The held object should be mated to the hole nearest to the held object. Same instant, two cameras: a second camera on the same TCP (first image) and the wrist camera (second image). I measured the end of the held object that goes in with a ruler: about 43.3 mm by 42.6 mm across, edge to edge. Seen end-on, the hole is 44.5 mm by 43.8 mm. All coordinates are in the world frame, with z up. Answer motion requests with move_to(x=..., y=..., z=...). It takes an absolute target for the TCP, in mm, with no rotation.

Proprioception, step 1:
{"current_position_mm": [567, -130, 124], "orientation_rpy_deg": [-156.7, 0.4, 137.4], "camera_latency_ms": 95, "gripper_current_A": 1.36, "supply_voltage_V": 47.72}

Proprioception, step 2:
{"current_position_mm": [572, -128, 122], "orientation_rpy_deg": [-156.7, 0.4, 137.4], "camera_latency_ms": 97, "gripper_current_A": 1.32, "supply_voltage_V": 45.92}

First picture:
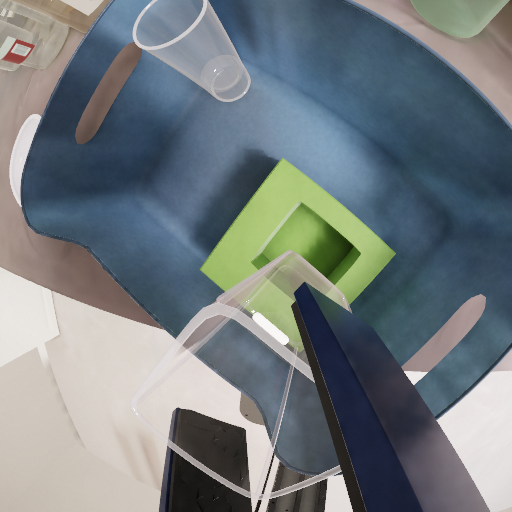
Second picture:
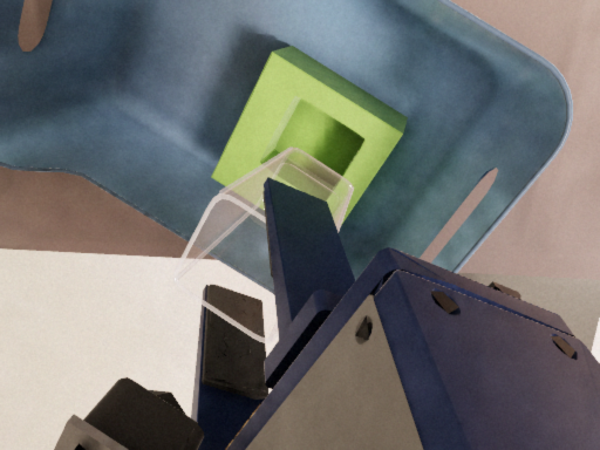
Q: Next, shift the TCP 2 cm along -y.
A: move_to(x=572, y=-148, z=122)
